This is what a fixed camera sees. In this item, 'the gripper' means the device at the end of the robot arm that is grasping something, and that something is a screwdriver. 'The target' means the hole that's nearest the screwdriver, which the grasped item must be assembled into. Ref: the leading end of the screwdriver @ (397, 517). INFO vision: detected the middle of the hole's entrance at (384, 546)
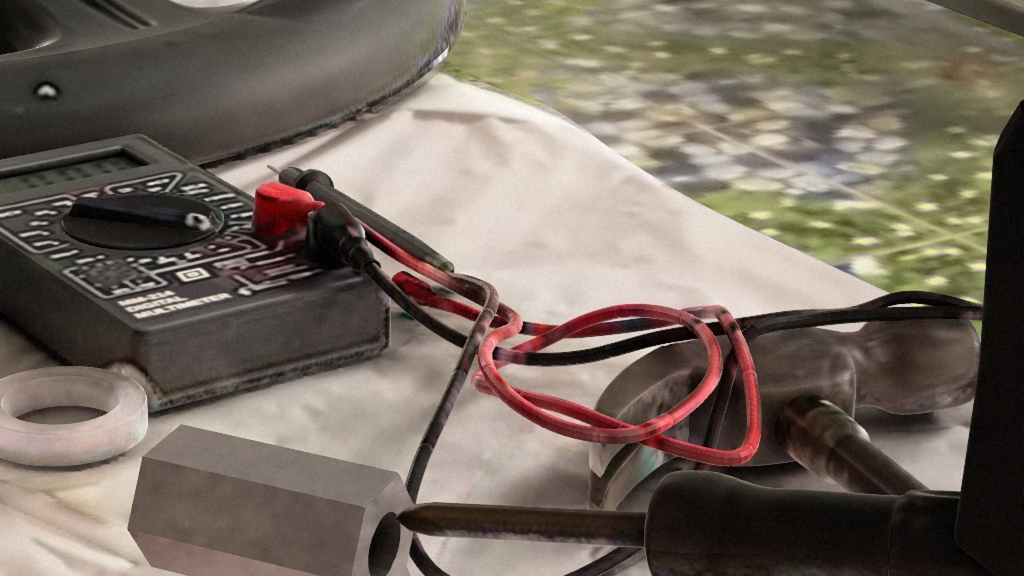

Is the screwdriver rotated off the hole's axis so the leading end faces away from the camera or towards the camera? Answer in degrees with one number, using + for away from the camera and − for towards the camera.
+5

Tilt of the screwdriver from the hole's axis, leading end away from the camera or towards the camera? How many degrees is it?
5° away

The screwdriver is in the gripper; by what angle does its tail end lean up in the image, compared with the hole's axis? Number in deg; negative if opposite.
+8
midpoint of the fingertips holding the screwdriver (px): (1015, 538)
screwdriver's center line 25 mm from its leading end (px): (525, 526)
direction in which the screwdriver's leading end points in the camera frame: [-0.89, -0.02, 0.45]
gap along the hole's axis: 2 mm
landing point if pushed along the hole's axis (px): (389, 515)
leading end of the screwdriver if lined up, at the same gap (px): (392, 548)
